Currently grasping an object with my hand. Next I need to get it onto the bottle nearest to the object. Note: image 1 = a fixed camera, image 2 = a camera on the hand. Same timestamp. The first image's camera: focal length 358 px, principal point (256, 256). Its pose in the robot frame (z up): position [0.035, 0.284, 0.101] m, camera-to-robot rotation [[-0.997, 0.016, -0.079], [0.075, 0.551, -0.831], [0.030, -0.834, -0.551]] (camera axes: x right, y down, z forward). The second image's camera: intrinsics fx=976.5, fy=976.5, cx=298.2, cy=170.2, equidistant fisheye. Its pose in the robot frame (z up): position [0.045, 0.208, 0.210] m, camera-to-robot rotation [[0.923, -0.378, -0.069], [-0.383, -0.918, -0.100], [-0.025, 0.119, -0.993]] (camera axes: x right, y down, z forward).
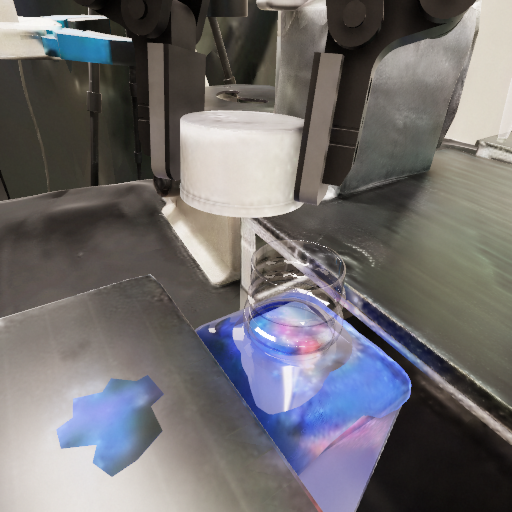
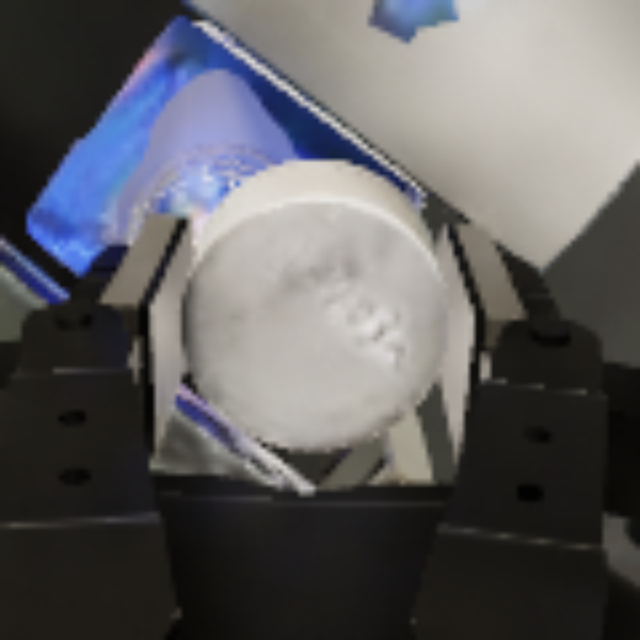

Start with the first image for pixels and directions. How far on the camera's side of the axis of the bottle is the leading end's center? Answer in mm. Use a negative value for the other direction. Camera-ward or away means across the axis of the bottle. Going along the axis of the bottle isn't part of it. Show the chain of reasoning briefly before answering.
The first image: leading end at (243, 194), bottle at (297, 261)
The second image: leading end at (315, 280), bottle at (210, 262)
Let g be the gap along the axis, d the offset away from the first image's camera, and s the offset to the right in the first image
s ≈ -20.0 mm
In the first image it looks 20.0 mm out along the axis: 0.83 g + 0.55 d + 0.05 s = 20.0
In the second image it looks 16.7 mm across the axis (right is positive): 0.68 d - 0.73 s = 16.7
Solving: g = 23.3 mm, d = 3.1 mm
Final answer: -3.1
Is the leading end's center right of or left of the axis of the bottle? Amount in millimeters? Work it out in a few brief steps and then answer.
Leading end at (243, 194), bottle at (297, 261)
Gap along the axis ≈ 23.4 mm
Pushed straight on, it lands at (242, 253)
Its miss has a component of 55.5 px left
Scale that way ≈ 2.77 px/mm
Offset = 55.5 / 2.77 = 20.0 mm
Final answer: 20.0 mm left
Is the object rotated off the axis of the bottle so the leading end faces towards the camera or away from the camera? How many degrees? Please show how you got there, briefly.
Leading end at (243, 194)
20 mm back along its center line: (245, 130)
If it were straight, that would be at (244, 131)
The difference has a component of 1.5 px away from the camera
At about 0.91 px/mm, that's 1.5 / 0.91 = 1.6 mm
Its back end leans asin(1.6 / 20) = 5° that way, so its leading end points towards the camera
Final answer: 5° towards
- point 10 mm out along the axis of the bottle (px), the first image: (300, 237)
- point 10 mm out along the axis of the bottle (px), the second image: (203, 274)
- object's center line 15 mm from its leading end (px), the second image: (315, 311)
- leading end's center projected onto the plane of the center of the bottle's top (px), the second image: (316, 252)
